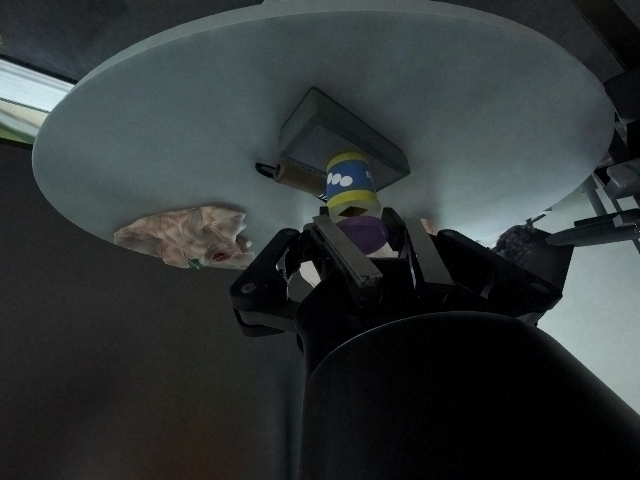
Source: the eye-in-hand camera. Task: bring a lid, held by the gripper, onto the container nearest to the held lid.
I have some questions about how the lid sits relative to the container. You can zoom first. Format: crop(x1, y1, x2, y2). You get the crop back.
crop(290, 160, 410, 280)
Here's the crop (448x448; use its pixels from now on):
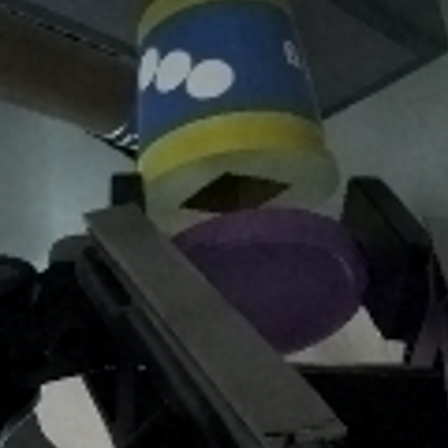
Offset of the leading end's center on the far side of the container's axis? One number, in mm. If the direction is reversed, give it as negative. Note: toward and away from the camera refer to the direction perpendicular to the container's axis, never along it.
-1.5
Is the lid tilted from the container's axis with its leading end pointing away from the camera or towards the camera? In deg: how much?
Away, 19°
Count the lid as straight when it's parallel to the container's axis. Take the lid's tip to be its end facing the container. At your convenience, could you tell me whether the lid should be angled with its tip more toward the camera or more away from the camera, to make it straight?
Toward
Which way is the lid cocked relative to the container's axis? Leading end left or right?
Left
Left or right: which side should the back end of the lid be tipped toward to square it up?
Left
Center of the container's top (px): (234,197)
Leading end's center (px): (246,285)
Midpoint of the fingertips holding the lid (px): (237,209)
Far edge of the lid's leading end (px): (255,344)
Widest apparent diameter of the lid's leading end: 236 px
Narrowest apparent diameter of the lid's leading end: 134 px
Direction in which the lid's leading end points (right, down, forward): [-0.05, -0.81, 0.58]
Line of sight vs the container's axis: 66°
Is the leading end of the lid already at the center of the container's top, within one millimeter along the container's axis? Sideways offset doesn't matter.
No
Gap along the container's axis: 22.0 mm
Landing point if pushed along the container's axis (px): (235,194)
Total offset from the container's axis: 1.6 mm
